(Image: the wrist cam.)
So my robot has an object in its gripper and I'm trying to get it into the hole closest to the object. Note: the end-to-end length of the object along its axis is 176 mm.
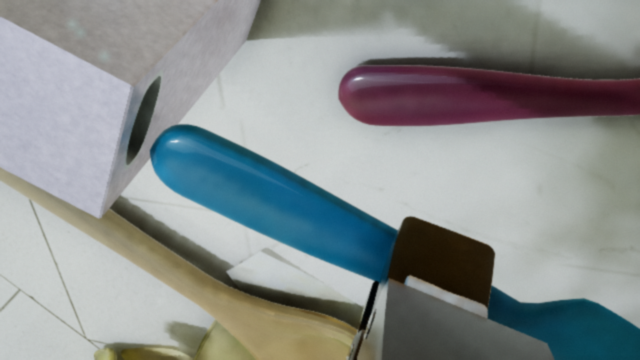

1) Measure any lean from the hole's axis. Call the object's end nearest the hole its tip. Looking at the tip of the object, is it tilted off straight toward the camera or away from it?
Away
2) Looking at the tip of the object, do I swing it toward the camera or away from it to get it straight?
Toward
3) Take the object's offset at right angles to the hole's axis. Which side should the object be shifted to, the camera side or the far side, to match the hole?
The camera side, 7.2 mm.
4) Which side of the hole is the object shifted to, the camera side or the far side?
The far side, 7.2 mm.
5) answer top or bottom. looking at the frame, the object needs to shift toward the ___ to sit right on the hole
top
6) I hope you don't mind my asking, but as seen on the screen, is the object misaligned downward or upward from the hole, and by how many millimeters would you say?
Downward, 3.6 mm
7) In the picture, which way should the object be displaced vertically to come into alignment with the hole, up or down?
Up
